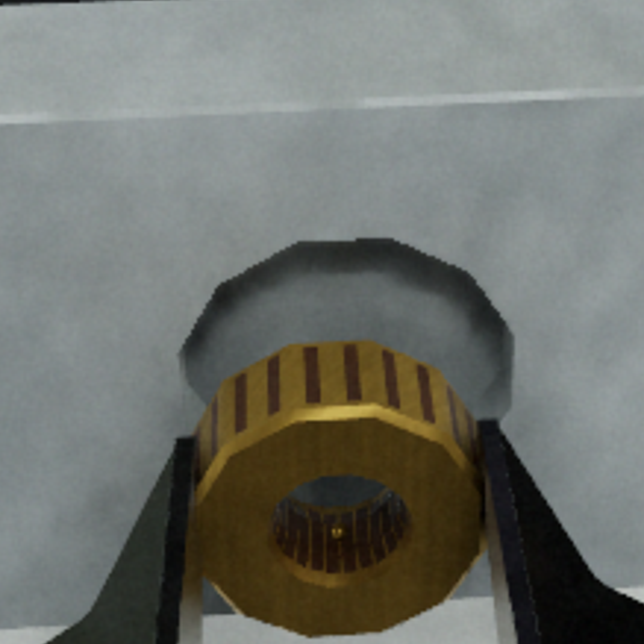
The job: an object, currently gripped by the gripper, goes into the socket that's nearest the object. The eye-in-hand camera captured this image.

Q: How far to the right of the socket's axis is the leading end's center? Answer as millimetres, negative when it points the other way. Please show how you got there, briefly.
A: Leading end at [335, 453], socket at [348, 380]
Gap along the axis ≈ 5.0 mm
Pushed straight in, it lands at [332, 422]
Its miss has a component of 19.1 px left
Scale that way ≈ 9.96 px/mm
Offset = 19.1 / 9.96 = 1.9 mm
Final answer: -1.9
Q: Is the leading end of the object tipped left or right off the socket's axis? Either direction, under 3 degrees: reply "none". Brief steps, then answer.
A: Leading end at [335, 453]
10 mm back along its center line: [339, 518]
If it were straight, that would be at [340, 520]
The difference has a component of 0.5 px left
At about 10.58 px/mm, that's 0.5 / 10.58 = 0.0 mm
Its tail end leans asin(0.0 / 10) = 0° that way
Final answer: none
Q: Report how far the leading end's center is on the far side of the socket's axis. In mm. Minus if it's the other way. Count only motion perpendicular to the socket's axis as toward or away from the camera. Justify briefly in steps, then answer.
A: Leading end at [335, 453], socket at [348, 380]
Gap along the axis ≈ 5.0 mm
Pushed straight in, it lands at [332, 422]
Its miss has a component of 40.7 px to the far side
Scale that way ≈ 7.9 px/mm
Offset = 40.7 / 7.9 = 5.2 mm
Final answer: 5.2
